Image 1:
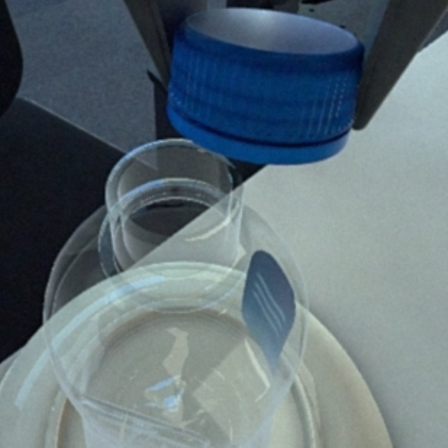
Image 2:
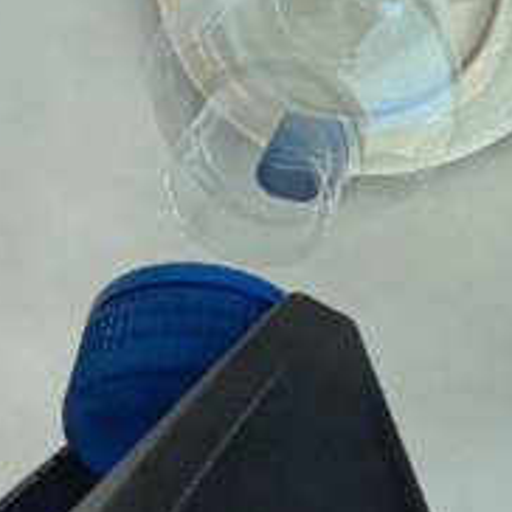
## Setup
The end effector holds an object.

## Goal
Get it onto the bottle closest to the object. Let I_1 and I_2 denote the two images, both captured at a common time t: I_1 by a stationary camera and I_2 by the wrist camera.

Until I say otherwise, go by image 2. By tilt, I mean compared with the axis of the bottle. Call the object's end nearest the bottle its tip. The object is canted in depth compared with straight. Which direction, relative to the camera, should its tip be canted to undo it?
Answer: Away from the camera
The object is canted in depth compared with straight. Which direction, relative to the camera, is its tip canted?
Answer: Toward the camera
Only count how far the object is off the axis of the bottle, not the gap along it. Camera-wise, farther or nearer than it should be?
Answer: Farther
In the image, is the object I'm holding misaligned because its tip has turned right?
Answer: No
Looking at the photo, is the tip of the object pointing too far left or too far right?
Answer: It's pointing too far left.
